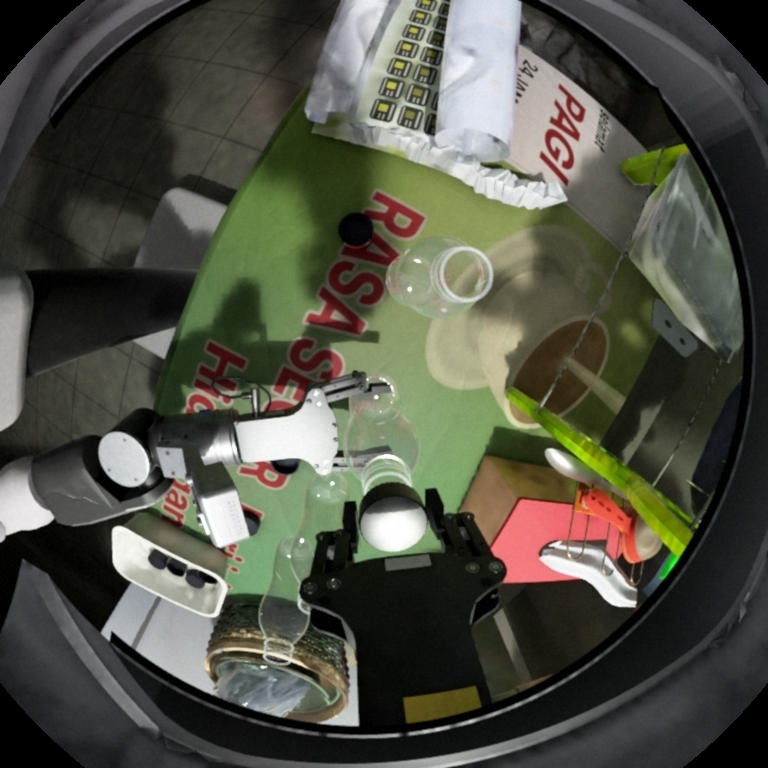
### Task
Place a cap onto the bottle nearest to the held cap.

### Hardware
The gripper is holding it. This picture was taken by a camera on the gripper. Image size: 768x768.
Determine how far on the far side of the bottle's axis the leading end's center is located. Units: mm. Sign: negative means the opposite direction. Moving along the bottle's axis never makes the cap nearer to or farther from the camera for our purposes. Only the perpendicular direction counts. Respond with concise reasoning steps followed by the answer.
Leading end at [391, 510], bottle at [388, 493]
Gap along the axis ≈ 21.4 mm
Pushed straight on, it lands at [388, 491]
Its miss has a component of 2.0 px closer to the camera
Scale that way ≈ 1.19 px/mm
Offset = 2.0 / 1.19 = 1.7 mm
Answer: -1.7

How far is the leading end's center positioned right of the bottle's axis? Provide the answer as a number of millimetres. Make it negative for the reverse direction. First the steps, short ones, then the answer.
Leading end at [391, 510], bottle at [388, 493]
Gap along the axis ≈ 21.4 mm
Pushed straight on, it lands at [388, 491]
Its miss has a component of 0.5 px right
Scale that way ≈ 1.48 px/mm
Offset = 0.5 / 1.48 = 0.3 mm
Answer: 0.3

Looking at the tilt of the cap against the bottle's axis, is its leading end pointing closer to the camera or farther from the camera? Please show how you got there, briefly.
If it were straight, the cap would be seen about 39° from end-on
It's seen about 30° from end-on
Its tail end leans 39 - 30 = 9° closer to the camera, so its leading end points farther from the camera
Answer: farther
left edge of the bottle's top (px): [363, 496]
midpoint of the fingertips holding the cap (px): [391, 506]
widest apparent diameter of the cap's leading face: 65 px
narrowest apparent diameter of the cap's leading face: 54 px
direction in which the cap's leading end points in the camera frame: [-0.06, -0.14, 0.99]
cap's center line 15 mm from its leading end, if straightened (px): [393, 525]
